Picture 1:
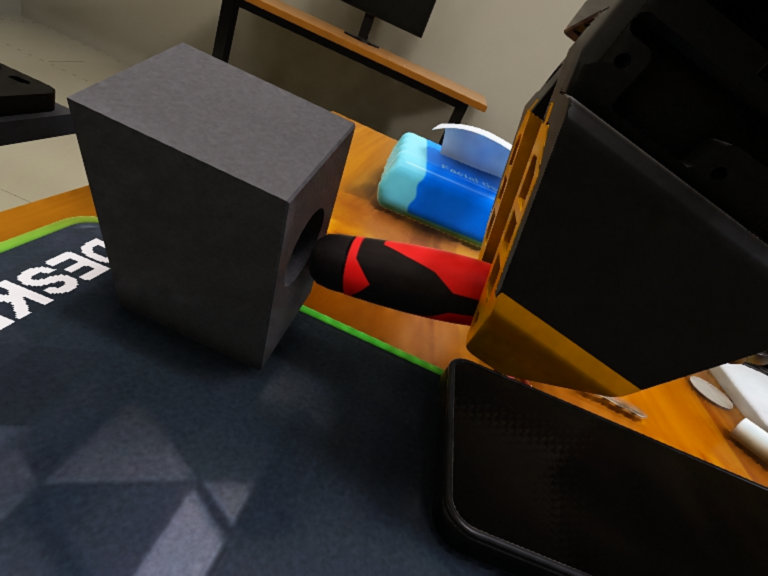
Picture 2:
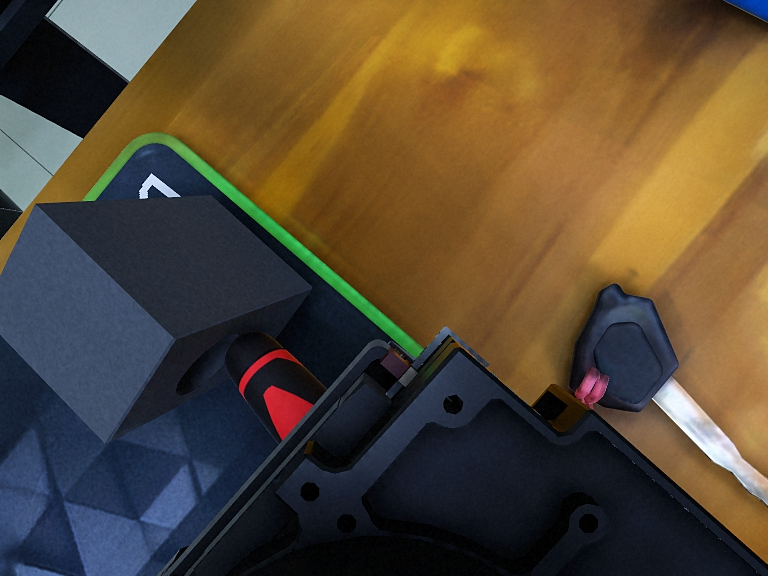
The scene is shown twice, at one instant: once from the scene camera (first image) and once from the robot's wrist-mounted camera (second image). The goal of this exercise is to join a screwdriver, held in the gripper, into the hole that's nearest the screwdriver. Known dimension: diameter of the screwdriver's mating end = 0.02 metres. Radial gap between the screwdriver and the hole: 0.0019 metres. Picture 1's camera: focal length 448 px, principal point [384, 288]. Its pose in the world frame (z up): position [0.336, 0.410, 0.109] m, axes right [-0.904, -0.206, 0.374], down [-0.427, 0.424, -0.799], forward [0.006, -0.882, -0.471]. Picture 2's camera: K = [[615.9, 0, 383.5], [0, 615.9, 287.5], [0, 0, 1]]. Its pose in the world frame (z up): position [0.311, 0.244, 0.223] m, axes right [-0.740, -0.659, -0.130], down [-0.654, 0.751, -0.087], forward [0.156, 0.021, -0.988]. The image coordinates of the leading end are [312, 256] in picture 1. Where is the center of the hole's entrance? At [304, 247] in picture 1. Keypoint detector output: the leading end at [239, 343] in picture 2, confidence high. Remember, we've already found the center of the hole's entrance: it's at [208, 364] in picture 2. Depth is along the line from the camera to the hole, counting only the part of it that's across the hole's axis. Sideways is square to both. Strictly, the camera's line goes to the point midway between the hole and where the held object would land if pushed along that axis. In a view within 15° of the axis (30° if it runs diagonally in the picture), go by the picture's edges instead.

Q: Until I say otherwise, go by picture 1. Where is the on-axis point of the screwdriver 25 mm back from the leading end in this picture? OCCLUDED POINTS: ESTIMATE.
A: [391, 274]
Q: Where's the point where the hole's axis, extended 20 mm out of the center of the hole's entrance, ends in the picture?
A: [369, 277]
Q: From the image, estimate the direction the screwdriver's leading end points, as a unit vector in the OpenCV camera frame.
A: [-0.96, -0.23, 0.14]
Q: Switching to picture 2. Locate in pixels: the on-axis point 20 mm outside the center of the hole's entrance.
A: [257, 411]
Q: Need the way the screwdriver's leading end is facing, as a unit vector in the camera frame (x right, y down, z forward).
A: [-0.67, -0.63, 0.39]
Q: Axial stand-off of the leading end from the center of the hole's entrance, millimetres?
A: 0.9 mm
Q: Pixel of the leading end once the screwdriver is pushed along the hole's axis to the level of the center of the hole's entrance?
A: [237, 341]
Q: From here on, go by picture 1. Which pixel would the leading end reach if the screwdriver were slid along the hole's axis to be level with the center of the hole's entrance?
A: [309, 255]
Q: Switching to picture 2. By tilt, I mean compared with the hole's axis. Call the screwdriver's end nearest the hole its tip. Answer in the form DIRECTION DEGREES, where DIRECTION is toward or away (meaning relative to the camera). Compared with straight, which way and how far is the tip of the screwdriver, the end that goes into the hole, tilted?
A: away 13
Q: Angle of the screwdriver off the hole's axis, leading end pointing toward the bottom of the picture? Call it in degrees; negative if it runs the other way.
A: -5
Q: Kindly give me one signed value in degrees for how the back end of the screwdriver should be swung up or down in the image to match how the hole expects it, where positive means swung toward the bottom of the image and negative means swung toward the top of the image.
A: -5°
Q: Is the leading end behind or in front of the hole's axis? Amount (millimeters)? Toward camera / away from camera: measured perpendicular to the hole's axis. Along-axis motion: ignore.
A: 3.9 mm behind
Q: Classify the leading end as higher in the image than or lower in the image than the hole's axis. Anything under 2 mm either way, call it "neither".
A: higher
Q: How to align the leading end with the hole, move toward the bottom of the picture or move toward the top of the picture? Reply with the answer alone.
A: down
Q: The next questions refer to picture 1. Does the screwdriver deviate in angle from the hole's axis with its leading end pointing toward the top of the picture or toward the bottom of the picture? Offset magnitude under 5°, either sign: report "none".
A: down
